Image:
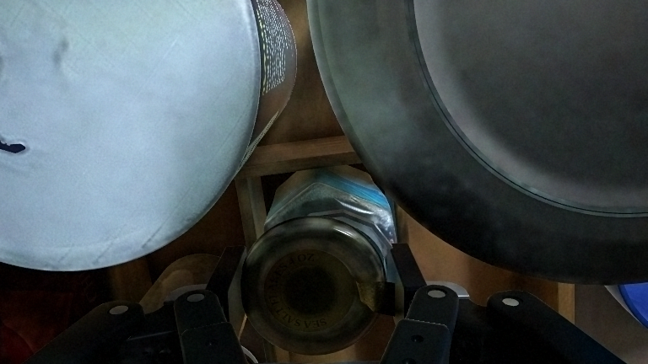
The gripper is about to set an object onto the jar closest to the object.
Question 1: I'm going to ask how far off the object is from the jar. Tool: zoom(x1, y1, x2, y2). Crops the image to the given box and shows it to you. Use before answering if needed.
zoom(140, 34, 470, 364)
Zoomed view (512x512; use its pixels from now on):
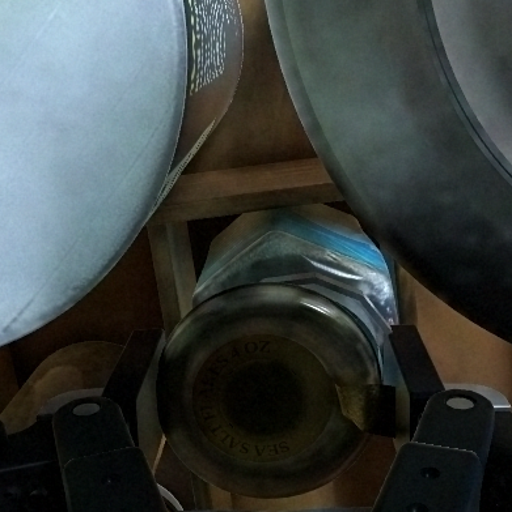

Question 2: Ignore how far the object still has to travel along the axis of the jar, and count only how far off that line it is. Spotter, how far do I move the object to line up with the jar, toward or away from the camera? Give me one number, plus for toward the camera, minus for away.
+3 mm

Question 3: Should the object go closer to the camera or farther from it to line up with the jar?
Closer

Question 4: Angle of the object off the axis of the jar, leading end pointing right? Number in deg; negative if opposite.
0

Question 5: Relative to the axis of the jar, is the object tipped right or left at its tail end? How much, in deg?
0 degrees
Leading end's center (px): (269, 387)
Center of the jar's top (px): (302, 370)
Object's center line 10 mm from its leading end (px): (268, 408)
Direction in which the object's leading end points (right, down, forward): [-0.01, -0.25, 0.97]
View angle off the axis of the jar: 24 degrees
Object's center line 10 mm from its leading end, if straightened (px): (268, 408)
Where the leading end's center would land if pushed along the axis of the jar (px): (269, 381)
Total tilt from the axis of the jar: 1 degree
